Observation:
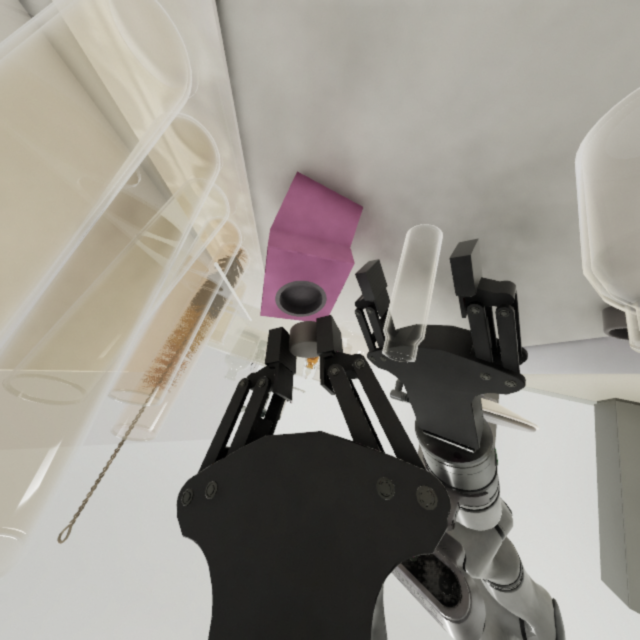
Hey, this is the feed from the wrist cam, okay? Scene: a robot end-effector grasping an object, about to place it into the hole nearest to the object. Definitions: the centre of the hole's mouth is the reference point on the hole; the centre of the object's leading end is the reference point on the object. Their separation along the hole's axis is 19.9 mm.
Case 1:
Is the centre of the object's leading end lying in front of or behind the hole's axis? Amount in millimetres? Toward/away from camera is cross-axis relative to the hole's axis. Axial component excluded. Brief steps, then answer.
Leading end at (308, 330), hole at (301, 300)
Gap along the axis ≈ 19.9 mm
Pushed straight in, it lands at (307, 304)
Its miss has a component of 3.9 px away from the viewer
Scale that way ≈ 1.14 px/mm
Offset = 3.9 / 1.14 = 3.4 mm
=> 3.4 mm behind

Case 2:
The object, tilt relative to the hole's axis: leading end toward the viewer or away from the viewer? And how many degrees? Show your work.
Leading end at (308, 330)
10 mm back along its center line: (308, 346)
If it were straight, that would be at (308, 346)
The difference has a component of 0.8 px away from the viewer
At about 1.0 px/mm, that's 0.8 / 1.0 = 0.8 mm
Its back end leans asin(0.8 / 10) = 5° that way, so its leading end points toward the viewer
=> 5 deg toward

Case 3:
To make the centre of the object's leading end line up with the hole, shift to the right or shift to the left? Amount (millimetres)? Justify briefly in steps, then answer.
Leading end at (308, 330), hole at (301, 300)
Gap along the axis ≈ 19.9 mm
Pushed straight in, it lands at (307, 304)
Its miss has a component of 6.0 px to the right
Scale that way ≈ 1.66 px/mm
Offset = 6.0 / 1.66 = 3.6 mm
=> 3.6 mm left
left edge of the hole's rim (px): (279, 300)
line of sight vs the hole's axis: 46 deg
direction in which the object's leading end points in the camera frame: [-0.04, -0.83, 0.56]
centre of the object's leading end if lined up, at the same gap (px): (301, 327)
